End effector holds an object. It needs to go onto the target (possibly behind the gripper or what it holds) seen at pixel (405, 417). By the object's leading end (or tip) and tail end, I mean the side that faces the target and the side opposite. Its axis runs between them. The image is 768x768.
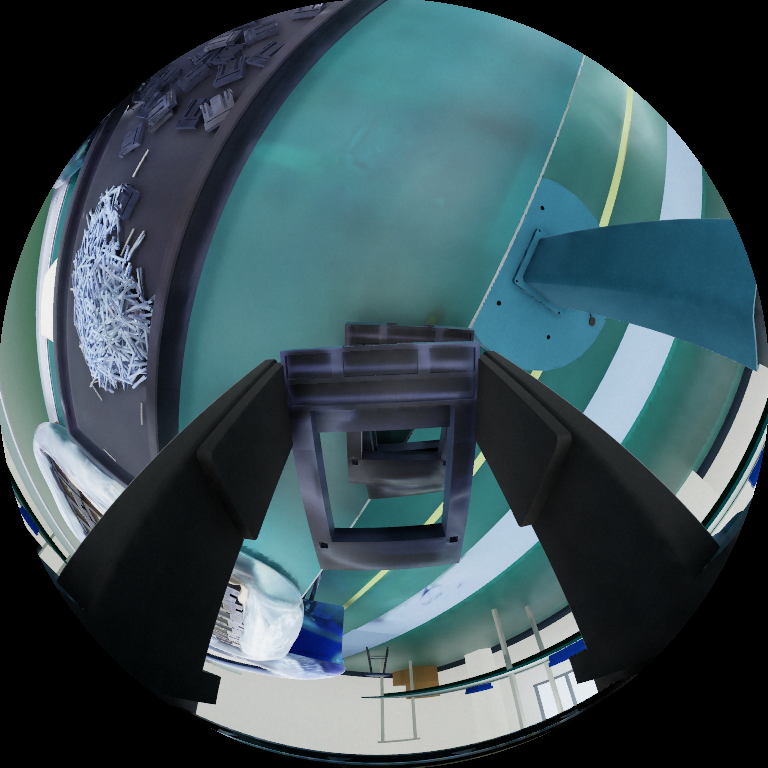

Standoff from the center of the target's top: 37.6 mm
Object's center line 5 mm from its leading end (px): [385, 480]
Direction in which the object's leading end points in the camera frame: [-0.02, -0.20, 0.98]
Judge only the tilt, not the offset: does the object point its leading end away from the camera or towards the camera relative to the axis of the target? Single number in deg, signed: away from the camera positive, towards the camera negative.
9
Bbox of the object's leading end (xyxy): [289, 341, 470, 555]
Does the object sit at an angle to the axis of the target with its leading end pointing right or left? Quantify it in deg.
Left, 1°
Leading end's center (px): [385, 472]
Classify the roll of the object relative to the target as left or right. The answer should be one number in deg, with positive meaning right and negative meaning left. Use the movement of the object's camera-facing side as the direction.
-4
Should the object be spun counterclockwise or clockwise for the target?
Clockwise
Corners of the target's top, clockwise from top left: [343, 323], [475, 329], [448, 484], [348, 483]
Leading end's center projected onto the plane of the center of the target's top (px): [383, 417]
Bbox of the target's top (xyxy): [343, 323, 475, 484]
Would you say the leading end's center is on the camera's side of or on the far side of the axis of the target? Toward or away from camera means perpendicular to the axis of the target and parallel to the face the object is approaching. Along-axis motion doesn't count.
Camera's side
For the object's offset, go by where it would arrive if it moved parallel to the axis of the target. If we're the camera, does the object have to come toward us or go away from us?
away from us
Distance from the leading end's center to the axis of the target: 9.4 mm
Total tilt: 10°
